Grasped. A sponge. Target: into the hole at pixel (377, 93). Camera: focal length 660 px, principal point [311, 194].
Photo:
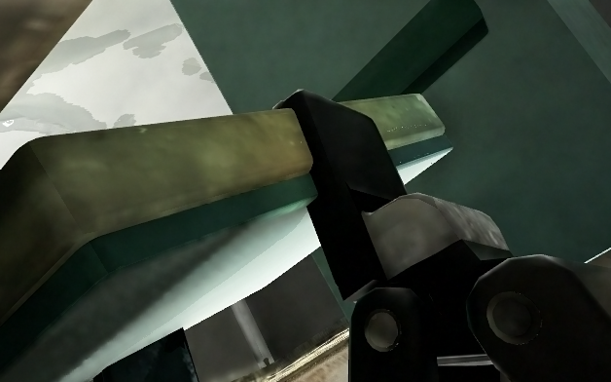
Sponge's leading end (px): [335, 198]
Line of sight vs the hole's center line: 34°
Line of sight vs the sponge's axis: 29°
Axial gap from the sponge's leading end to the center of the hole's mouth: 0.022 m
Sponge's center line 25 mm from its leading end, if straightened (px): [273, 210]
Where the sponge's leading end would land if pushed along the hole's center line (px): [379, 190]
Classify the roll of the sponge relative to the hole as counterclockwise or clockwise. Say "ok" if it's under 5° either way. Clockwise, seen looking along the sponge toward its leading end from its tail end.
ok
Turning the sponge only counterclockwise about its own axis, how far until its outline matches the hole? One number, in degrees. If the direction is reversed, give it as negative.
1
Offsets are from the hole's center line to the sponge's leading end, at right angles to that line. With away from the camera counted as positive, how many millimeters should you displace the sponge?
-2 mm
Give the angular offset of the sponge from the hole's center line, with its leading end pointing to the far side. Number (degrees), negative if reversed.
10
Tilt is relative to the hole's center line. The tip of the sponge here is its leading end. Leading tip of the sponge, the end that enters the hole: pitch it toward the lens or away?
Toward the lens
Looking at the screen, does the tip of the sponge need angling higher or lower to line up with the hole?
Lower
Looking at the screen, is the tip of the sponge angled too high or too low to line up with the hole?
Too high
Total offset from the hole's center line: 0.029 m
